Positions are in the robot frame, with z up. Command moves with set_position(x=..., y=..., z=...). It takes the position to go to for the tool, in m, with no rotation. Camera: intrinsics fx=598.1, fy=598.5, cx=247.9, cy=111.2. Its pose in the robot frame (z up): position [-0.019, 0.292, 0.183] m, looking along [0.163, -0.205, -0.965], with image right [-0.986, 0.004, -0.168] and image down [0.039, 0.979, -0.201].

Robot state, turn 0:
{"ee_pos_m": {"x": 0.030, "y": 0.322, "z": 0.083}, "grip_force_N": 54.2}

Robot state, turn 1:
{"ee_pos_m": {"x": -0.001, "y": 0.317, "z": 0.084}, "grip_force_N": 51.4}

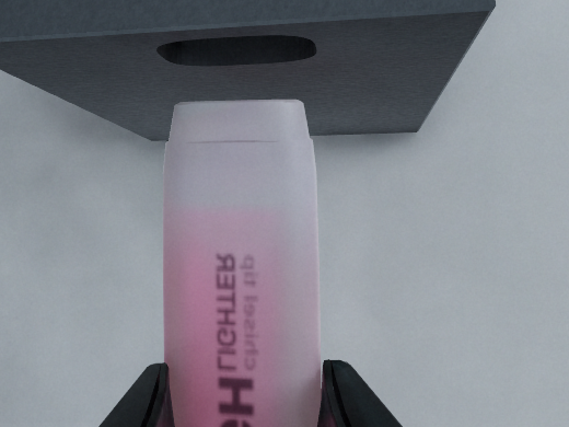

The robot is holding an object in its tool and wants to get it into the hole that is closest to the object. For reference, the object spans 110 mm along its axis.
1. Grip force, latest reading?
51.4 N
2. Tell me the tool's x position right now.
-0.001
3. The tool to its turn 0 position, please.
set_position(x=0.030, y=0.322, z=0.083)
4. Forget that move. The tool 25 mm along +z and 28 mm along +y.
set_position(x=-0.001, y=0.345, z=0.109)
